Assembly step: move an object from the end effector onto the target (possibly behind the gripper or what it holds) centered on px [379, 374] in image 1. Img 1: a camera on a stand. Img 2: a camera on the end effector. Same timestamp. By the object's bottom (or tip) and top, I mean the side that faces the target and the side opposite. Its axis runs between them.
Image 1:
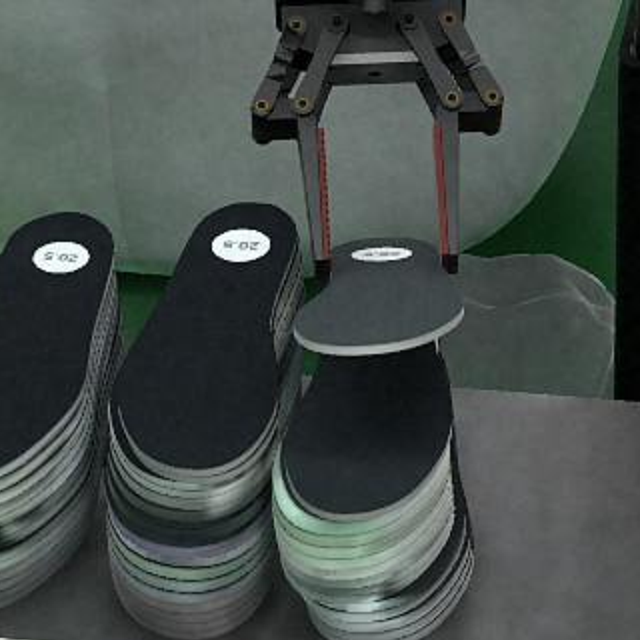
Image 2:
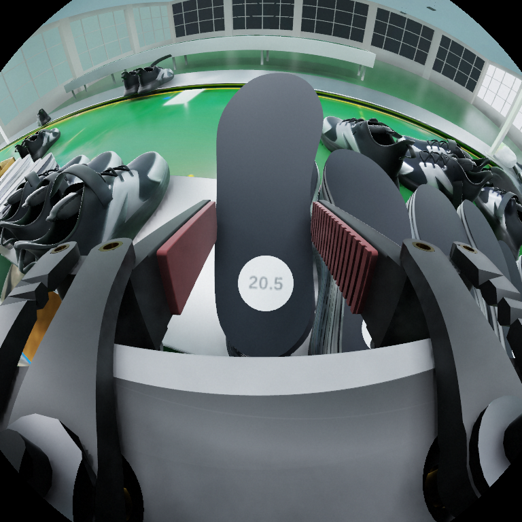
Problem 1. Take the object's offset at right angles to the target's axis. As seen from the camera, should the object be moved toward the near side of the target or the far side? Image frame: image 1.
near
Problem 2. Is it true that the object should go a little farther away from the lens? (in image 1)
No
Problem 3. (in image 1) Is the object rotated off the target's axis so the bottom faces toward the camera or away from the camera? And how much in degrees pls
19 degrees toward
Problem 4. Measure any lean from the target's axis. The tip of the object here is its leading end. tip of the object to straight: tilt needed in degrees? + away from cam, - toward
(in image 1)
+19°
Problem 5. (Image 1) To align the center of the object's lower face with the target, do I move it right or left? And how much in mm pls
6 mm left
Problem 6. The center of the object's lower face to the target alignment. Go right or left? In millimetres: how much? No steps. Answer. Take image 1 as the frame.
6 mm left
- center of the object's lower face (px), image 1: (390, 296)
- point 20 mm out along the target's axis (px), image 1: (378, 338)
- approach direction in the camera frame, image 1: [0.00, 0.83, 0.56]
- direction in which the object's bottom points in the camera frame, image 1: [0.03, 0.97, 0.25]
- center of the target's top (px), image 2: (270, 204)
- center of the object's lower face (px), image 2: (263, 167)
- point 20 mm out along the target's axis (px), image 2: (271, 185)
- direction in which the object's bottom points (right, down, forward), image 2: [-0.01, 0.18, 0.98]
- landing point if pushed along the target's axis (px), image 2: (262, 208)
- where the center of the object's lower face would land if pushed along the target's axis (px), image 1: (392, 368)
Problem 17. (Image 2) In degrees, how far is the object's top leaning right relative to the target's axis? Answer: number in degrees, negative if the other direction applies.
1
